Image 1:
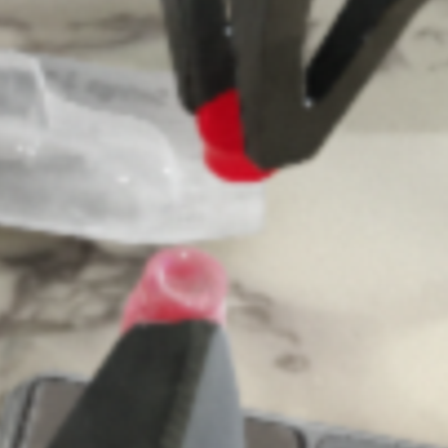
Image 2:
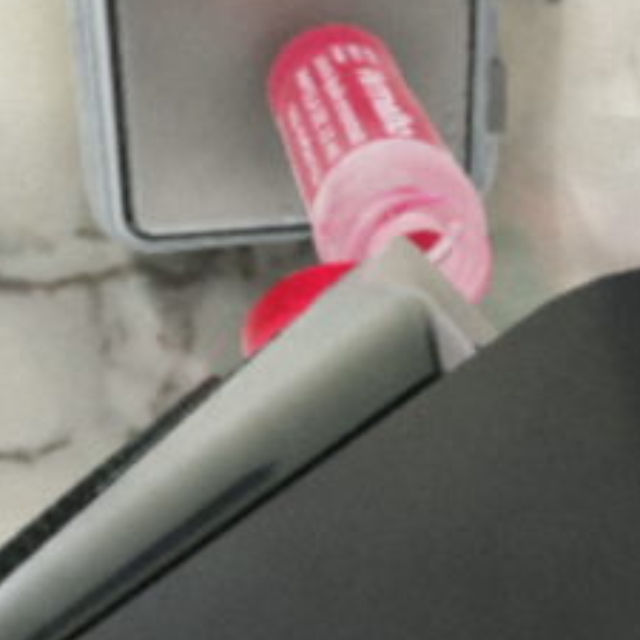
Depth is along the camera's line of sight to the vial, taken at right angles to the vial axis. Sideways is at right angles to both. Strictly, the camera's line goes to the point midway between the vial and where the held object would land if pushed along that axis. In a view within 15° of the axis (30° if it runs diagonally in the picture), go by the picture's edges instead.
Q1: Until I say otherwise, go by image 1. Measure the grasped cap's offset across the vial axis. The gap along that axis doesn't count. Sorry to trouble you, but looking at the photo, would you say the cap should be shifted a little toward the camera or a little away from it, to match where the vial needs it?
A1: toward
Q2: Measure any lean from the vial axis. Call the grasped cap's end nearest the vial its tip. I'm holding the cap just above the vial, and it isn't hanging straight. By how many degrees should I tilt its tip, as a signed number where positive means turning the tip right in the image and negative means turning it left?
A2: -13°
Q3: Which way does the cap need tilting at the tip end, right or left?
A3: Left
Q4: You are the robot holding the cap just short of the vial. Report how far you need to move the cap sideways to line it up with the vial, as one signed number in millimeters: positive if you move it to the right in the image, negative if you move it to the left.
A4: -4.3 mm
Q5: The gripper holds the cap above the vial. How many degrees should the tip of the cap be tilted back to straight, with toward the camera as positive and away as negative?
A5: +4°
